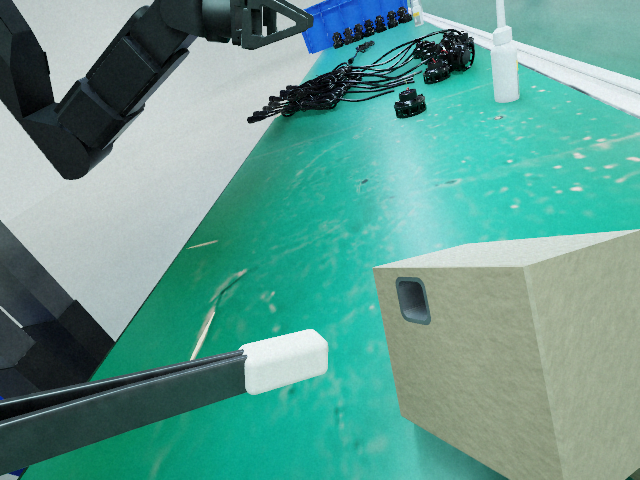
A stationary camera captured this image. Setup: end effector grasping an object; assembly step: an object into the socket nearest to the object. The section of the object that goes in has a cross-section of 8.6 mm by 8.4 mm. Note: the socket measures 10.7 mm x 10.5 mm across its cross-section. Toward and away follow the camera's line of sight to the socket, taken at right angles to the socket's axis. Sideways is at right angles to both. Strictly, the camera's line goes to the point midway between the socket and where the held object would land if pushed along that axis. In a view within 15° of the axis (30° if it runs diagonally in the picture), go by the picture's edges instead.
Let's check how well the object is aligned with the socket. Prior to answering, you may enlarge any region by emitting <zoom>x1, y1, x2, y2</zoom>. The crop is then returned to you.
<zoom>170, 100, 550, 480</zoom>
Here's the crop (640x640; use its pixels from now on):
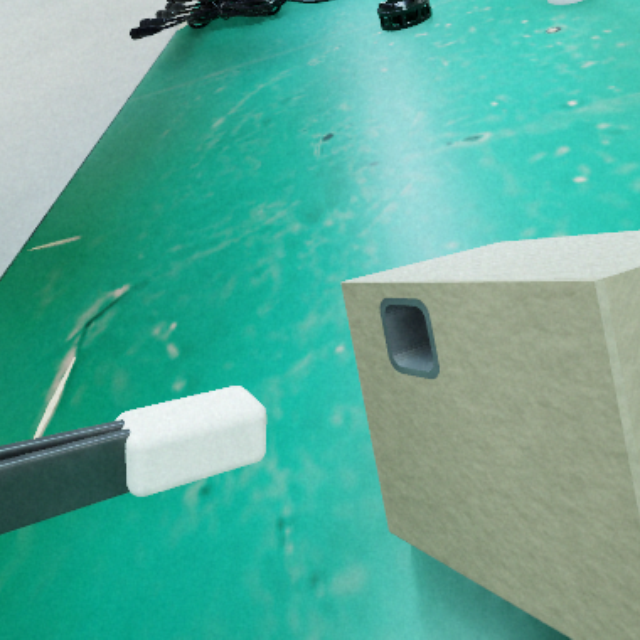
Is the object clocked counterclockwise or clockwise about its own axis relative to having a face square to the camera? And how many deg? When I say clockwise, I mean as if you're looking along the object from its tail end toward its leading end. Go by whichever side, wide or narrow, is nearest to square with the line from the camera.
33° clockwise
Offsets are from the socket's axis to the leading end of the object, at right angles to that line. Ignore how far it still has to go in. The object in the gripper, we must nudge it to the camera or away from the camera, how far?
Away from the camera, 3 mm.
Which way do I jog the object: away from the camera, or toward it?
away
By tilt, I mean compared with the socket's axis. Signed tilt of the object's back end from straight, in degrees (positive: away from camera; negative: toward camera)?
-4°
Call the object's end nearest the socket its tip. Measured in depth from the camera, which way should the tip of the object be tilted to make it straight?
Toward the camera
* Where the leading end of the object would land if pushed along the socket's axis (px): (427, 361)
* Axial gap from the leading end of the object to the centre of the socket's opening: 31 mm
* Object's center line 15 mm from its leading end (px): (151, 448)
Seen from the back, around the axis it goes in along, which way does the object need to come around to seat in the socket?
Counterclockwise
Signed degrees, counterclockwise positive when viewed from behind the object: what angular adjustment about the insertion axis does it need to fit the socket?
+17
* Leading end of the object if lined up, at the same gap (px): (239, 389)
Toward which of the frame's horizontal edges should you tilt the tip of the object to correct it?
Toward the top edge
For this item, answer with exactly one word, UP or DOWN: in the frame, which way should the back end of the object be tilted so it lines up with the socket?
DOWN
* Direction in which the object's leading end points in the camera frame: [0.88, -0.10, 0.47]
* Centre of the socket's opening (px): (408, 337)
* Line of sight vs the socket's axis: 54°
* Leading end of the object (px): (255, 420)
